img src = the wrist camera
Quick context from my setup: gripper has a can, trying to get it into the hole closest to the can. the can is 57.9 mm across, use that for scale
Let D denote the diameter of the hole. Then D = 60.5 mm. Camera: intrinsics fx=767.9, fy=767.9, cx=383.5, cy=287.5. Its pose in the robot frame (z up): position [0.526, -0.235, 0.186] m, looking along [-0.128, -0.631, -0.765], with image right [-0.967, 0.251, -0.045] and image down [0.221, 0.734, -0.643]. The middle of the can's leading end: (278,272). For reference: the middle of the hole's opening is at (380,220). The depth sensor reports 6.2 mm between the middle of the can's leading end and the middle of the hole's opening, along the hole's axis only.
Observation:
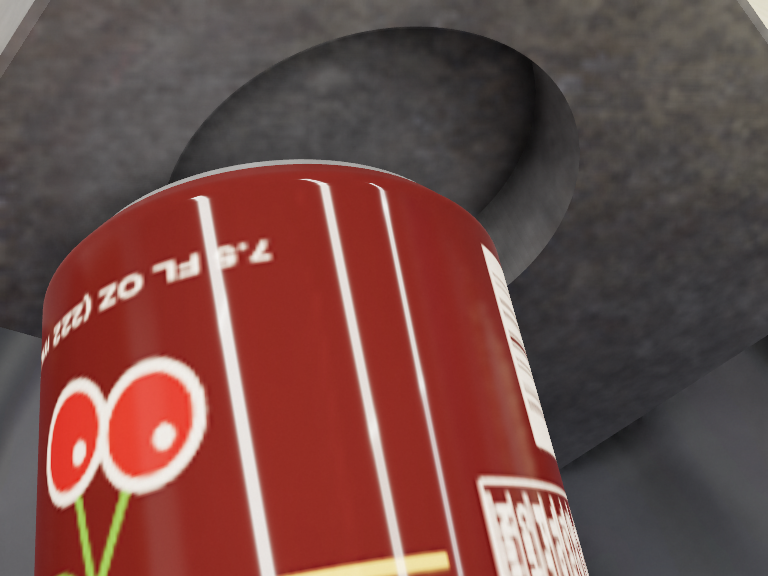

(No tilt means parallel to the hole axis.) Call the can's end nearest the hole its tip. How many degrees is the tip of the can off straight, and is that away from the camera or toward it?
12°, toward the camera
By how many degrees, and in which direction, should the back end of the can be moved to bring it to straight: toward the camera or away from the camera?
12°, toward the camera
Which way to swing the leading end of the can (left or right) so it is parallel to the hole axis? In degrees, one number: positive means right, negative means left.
-6
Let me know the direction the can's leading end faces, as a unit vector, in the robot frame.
[-0.08, -0.97, 0.22]
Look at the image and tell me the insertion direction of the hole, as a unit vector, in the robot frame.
[0.00, -1.00, 0.00]
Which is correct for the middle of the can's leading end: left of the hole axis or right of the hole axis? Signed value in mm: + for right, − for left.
-15.7
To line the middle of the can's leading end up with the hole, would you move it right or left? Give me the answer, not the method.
right
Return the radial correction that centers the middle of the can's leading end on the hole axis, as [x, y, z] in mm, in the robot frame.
[-15.8, 0.0, -0.6]
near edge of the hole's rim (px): (341,37)
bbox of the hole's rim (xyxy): [161, 28, 579, 351]
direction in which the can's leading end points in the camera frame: [-0.17, -0.87, 0.46]
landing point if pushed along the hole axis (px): (270,241)
